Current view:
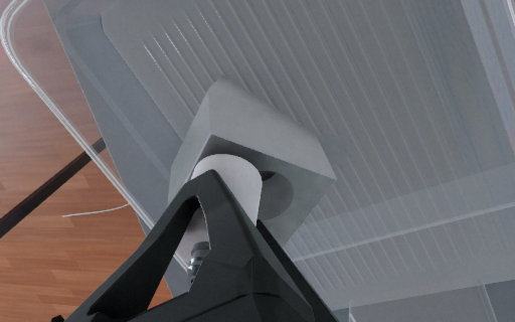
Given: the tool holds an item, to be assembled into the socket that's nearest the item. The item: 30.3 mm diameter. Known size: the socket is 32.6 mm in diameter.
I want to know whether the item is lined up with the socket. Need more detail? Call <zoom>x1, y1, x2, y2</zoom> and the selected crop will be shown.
<zoom>110, 62, 370, 322</zoom>
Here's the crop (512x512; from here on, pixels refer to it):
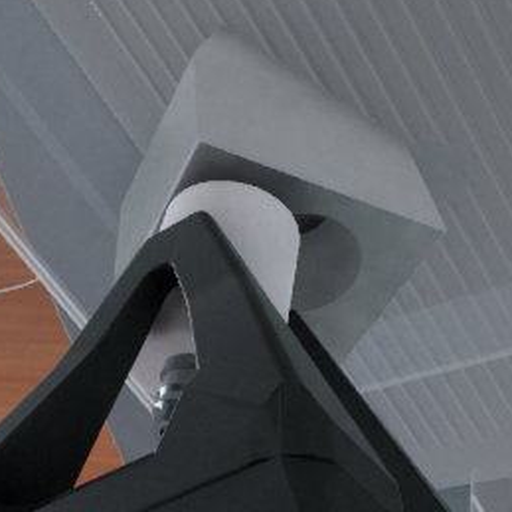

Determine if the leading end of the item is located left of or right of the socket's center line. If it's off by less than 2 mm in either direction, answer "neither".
Left

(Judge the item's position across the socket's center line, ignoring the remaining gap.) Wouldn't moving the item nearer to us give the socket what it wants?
No

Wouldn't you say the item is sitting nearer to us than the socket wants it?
Yes

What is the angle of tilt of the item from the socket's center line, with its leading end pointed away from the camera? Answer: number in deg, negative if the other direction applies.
-6

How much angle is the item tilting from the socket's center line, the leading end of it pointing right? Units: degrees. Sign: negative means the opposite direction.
15

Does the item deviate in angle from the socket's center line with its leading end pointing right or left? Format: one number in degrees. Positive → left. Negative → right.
-15
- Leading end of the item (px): (233, 227)
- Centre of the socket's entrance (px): (297, 266)
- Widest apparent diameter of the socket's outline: 132 px
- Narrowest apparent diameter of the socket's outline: 98 px
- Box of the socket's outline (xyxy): [231, 213, 361, 313]
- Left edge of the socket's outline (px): (232, 276)
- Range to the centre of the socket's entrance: 17.8 cm
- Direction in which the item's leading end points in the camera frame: [0.12, -0.69, 0.72]
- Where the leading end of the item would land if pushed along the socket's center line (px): (232, 213)
